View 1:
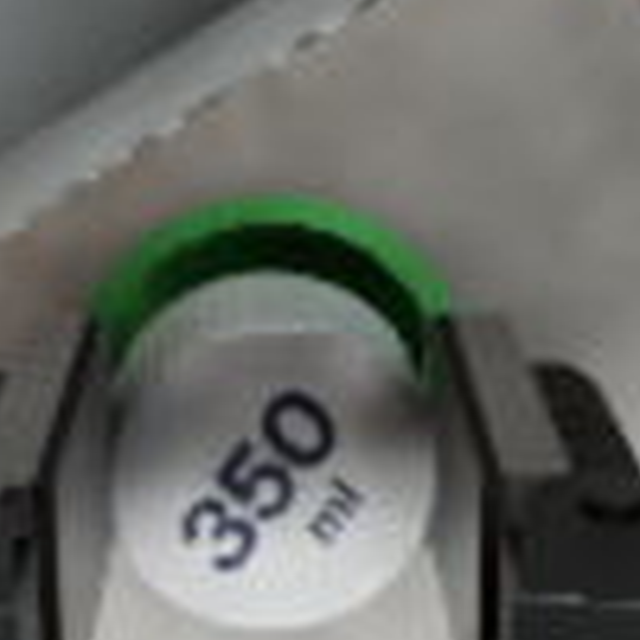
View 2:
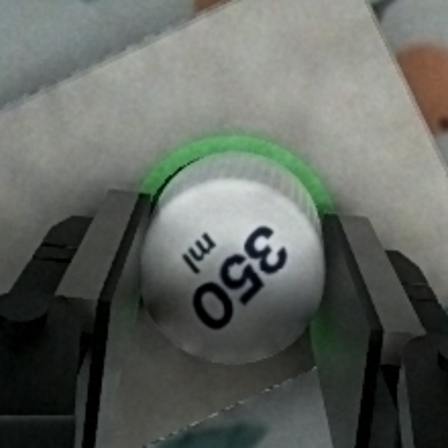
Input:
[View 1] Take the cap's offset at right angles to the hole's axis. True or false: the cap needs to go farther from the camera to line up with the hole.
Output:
False
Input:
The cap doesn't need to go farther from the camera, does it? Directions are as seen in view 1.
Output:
No, it doesn't.
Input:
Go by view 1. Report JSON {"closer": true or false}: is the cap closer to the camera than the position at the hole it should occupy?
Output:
{"closer": false}
